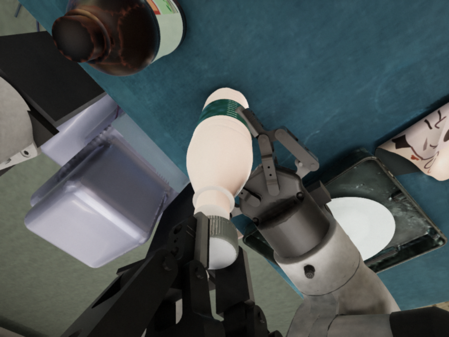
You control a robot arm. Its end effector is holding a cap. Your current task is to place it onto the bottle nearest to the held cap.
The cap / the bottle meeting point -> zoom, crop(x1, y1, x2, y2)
crop(170, 170, 270, 270)
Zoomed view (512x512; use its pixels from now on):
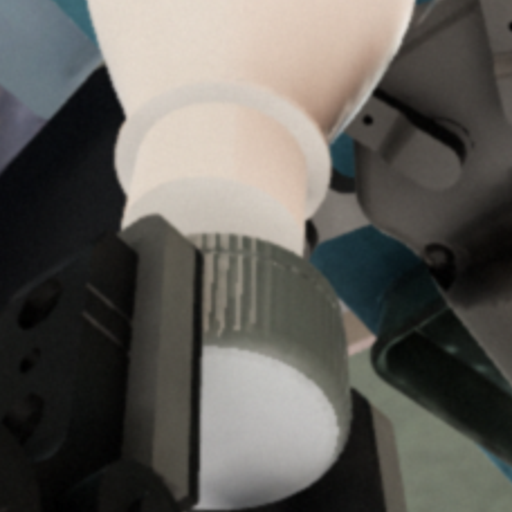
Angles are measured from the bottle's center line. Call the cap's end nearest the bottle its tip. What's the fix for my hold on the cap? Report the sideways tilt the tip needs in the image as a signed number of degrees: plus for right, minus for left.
3°
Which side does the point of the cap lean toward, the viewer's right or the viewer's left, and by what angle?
The viewer's left, 3°
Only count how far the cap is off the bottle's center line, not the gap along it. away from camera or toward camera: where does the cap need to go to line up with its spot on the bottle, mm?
toward camera, 1.6 mm
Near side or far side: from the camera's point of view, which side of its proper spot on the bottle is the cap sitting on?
Far side
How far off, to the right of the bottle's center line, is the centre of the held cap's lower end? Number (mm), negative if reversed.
2.4
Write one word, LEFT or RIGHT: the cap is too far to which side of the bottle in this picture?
RIGHT
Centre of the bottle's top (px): (211, 245)
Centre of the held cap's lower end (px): (219, 321)
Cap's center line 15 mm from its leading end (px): (212, 417)
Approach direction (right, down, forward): [0.06, -0.56, 0.83]
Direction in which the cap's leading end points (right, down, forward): [0.01, -0.54, 0.84]
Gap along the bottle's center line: 11.6 mm
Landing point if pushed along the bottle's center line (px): (227, 256)
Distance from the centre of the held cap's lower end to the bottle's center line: 2.9 mm
